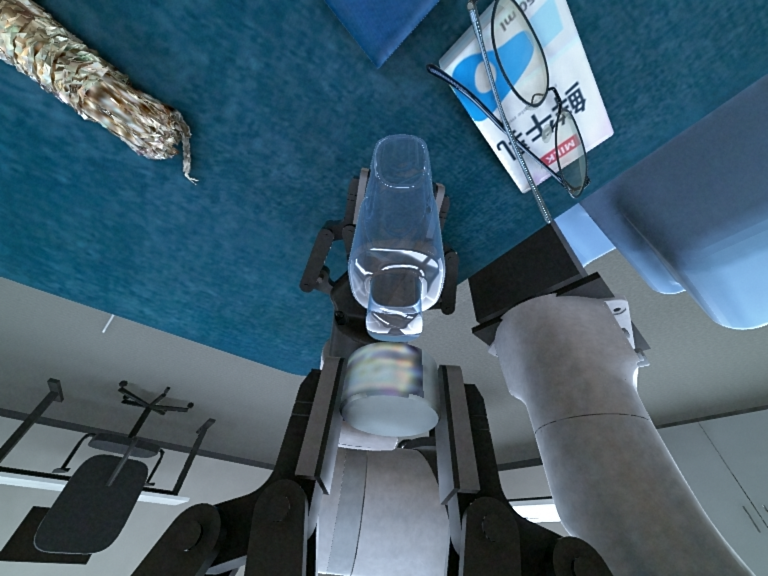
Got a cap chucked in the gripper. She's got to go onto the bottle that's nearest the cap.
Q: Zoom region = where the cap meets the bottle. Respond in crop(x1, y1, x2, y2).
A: crop(280, 230, 500, 450)
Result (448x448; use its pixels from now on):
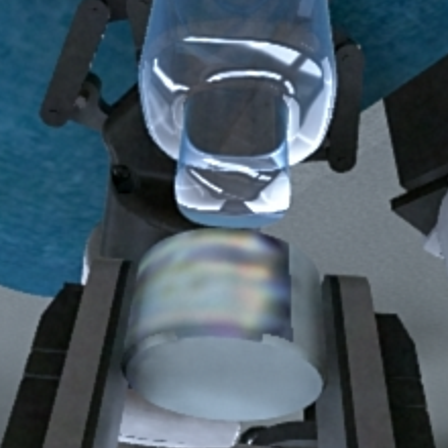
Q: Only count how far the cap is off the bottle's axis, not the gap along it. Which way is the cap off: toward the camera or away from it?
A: Toward the camera, 6.8 mm.
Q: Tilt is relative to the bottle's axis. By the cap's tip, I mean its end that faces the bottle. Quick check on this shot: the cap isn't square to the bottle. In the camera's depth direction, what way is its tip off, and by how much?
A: Away from the camera, 3°
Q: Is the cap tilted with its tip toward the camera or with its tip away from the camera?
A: It's tilted 3° with its tip away from the camera.
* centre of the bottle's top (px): (232, 196)
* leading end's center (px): (228, 283)
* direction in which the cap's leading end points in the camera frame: [0.06, -0.69, 0.72]
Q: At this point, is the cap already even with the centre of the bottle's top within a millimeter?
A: no
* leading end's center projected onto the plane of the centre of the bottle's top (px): (232, 177)
